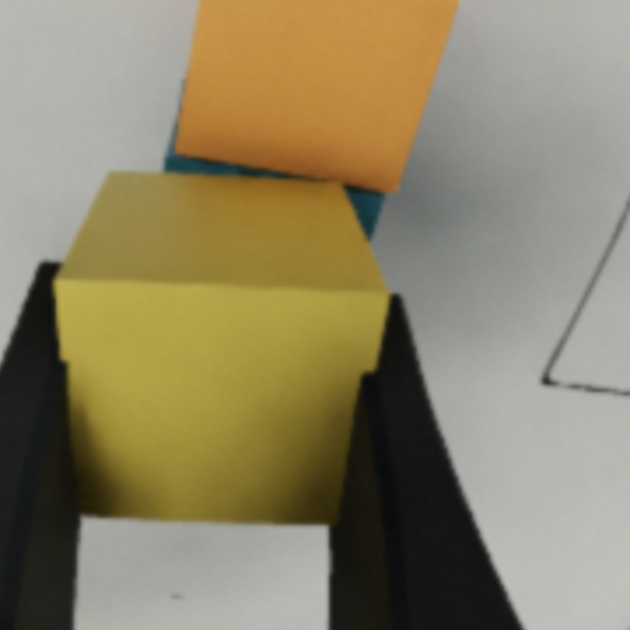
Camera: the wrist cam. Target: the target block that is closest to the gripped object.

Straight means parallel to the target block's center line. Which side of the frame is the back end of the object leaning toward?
Right

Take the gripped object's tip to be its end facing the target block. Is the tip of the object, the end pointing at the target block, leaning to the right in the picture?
No

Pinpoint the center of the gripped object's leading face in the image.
[219, 280]

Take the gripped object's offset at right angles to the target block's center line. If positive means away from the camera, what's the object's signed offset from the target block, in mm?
-2.1 mm

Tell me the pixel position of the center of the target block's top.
[255, 267]

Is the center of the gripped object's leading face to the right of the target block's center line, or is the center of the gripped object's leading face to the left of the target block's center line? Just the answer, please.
left

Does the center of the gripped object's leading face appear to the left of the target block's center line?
yes

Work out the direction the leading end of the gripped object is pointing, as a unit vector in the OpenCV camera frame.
[-0.05, -0.52, 0.85]

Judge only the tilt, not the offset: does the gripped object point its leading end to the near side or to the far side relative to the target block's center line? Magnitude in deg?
far side, 9°

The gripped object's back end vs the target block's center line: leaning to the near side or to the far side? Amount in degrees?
near side, 9°

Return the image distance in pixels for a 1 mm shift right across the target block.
5.2

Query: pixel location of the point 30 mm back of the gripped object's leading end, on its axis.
[217, 377]

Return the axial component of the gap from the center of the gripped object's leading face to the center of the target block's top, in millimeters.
7.5 mm

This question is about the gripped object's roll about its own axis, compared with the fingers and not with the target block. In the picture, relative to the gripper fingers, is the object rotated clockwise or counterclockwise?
It's rotated counterclockwise.

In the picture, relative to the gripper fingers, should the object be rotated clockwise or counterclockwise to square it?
It should be rotated clockwise.

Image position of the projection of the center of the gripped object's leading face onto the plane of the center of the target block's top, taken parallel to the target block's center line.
[221, 257]

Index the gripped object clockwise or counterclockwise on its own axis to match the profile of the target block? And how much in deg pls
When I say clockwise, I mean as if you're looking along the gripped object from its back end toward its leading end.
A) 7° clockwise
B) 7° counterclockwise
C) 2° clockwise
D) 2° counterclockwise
A

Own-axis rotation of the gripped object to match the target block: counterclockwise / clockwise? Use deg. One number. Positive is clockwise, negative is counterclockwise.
7
